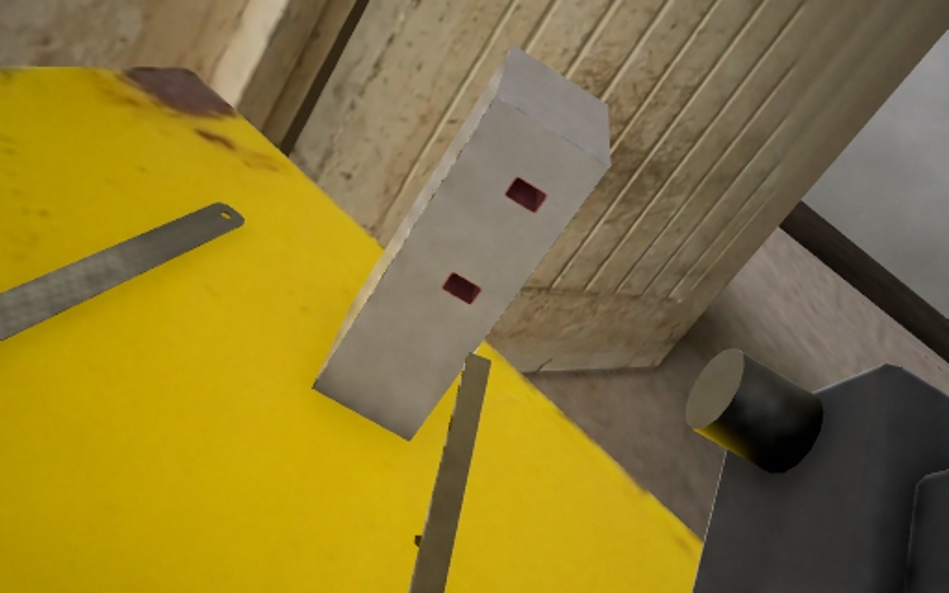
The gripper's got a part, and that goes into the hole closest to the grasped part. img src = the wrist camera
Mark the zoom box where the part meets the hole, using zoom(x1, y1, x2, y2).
zoom(380, 200, 620, 440)
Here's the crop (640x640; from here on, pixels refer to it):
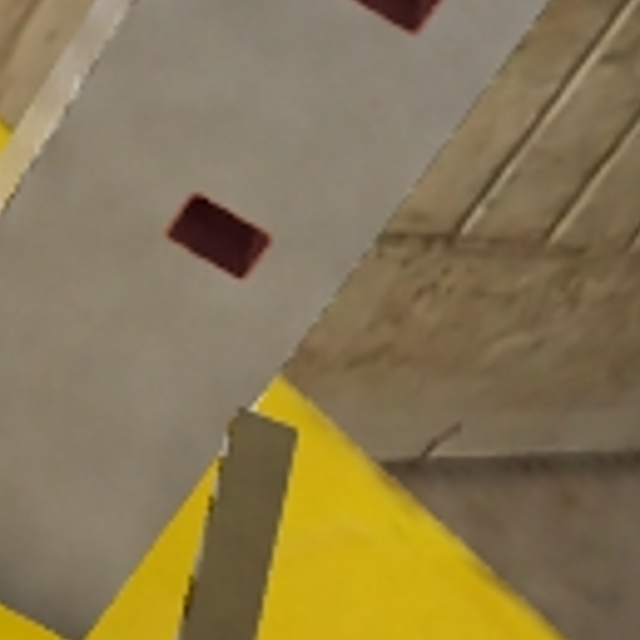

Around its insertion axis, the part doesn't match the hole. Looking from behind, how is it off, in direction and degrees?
Counter-clockwise by 9°
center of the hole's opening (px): [218, 236]

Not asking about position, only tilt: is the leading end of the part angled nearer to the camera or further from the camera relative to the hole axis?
nearer

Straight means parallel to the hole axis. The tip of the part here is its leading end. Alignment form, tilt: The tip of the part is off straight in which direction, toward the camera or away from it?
The tip is off straight by 5° toward the camera.
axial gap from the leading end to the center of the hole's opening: 35 mm
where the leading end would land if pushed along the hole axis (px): [300, 248]
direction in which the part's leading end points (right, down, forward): [0.14, -0.54, 0.83]
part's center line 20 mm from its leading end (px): [232, 567]
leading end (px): [264, 427]
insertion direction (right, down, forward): [0.11, -0.47, 0.87]
